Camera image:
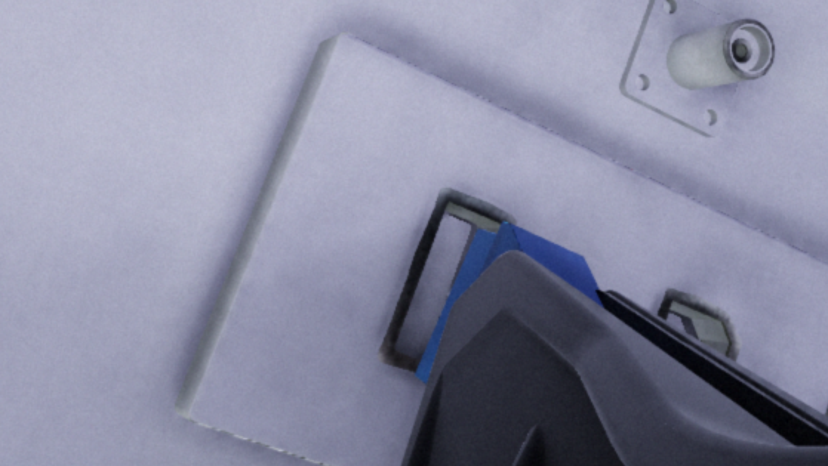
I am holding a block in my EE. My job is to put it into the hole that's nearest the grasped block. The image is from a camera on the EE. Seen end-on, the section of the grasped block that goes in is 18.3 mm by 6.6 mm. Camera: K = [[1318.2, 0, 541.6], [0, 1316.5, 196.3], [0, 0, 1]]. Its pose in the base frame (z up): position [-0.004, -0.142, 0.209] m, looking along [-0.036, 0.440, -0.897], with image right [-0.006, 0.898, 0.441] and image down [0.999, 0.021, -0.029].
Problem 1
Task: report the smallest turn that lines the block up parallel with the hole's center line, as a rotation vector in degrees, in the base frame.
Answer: [-4, -7, 0]
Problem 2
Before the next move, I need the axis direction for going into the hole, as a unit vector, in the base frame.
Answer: [0.00, 0.00, -1.00]
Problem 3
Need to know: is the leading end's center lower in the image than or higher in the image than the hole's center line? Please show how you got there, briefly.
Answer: Leading end at [471, 311], hole at [450, 285]
Gap along the axis ≈ 15.6 mm
Pushed straight in, it lands at [422, 305]
Its miss has a component of 22.3 px down in the image
Scale that way ≈ 7.96 px/mm
Offset = 22.3 / 7.96 = 2.8 mm
=> Lower
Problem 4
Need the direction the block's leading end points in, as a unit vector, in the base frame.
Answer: [-0.12, 0.06, -0.99]
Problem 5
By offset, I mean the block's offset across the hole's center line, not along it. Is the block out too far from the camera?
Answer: No
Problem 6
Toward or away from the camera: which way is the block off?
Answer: Toward the camera
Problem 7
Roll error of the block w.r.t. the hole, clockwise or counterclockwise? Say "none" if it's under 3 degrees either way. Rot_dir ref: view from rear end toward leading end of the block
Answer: none
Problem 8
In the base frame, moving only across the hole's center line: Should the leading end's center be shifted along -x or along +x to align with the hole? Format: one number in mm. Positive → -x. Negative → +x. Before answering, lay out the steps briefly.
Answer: Move down in the image ≈ -2.8 mm, along [0.99, -0.11, 0.00]
Move farther from the camera ≈ 3.4 mm, along [0.11, 0.99, 0.00]
x: -2.8 × 0.99 + 3.4 × 0.11 = -2.4 mm
=> 2.4
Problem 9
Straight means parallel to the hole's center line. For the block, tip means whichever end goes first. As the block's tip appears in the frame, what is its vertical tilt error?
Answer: Tip tilted up
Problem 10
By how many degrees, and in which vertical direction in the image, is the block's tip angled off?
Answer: 7° up
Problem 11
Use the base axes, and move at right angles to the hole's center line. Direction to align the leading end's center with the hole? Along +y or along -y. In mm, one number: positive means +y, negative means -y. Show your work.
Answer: Move down in the image ≈ -2.8 mm, along [0.99, -0.11, 0.00]
Move farther from the camera ≈ 3.4 mm, along [0.11, 0.99, 0.00]
y: -2.8 × -0.11 + 3.4 × 0.99 = 3.7 mm
=> 3.7
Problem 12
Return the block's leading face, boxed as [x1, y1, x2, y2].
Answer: [413, 227, 526, 395]
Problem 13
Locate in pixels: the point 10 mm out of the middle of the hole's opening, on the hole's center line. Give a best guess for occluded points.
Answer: [481, 288]
